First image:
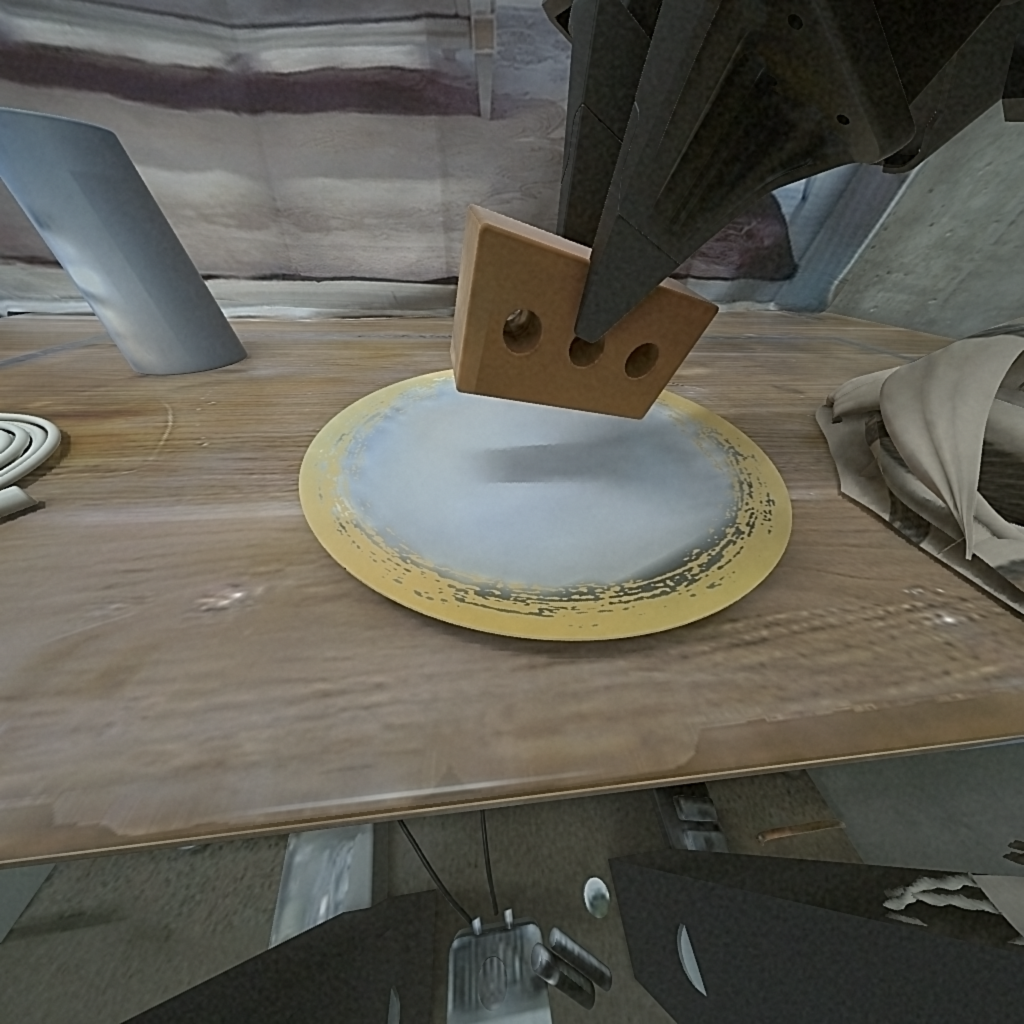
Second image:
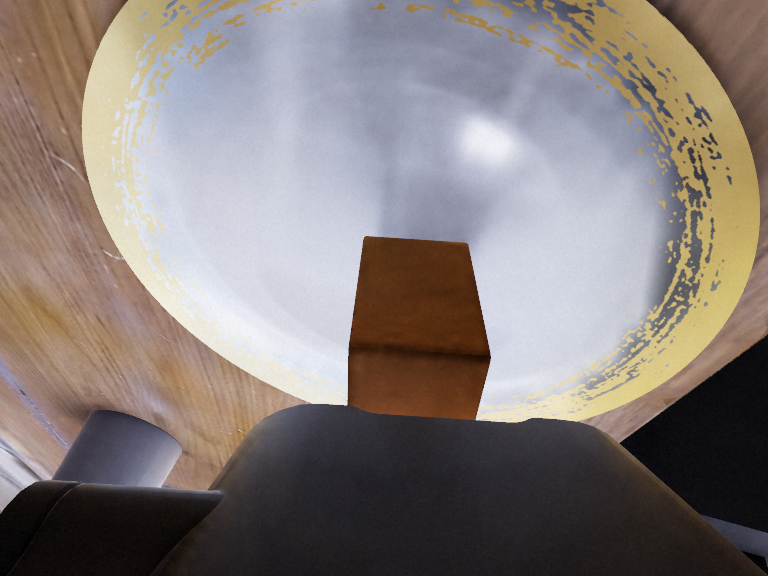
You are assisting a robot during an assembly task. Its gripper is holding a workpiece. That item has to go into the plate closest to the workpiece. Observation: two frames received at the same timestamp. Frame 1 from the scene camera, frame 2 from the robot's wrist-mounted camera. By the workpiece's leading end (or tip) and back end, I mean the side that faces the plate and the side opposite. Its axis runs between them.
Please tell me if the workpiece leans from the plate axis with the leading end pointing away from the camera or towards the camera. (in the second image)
Away
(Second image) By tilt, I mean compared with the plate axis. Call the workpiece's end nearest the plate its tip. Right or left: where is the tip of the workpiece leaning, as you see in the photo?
left
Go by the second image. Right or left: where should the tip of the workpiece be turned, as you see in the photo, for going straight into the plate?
right
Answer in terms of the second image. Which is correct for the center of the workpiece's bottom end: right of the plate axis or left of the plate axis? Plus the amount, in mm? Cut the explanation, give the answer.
14 mm right
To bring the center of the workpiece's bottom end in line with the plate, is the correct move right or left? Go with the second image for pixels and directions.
Left
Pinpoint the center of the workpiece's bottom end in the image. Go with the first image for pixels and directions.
[550, 389]
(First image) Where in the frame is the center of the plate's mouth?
[539, 430]
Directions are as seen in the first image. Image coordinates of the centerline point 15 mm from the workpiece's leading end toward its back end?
[562, 360]
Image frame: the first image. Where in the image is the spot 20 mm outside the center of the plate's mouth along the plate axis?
[542, 398]
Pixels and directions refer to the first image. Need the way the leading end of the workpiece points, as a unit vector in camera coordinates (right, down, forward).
[-0.28, 0.62, 0.73]
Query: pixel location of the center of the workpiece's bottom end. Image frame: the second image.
[403, 349]
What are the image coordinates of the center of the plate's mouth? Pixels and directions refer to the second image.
[385, 285]
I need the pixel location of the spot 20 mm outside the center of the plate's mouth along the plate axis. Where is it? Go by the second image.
[375, 321]
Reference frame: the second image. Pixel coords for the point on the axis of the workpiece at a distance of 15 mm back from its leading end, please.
[403, 378]
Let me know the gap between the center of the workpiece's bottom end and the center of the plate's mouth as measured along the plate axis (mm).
30
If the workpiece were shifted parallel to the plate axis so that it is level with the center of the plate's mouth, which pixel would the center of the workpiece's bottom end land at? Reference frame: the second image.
[417, 292]
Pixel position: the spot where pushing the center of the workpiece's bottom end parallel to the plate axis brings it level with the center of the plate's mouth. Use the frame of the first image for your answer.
[544, 441]
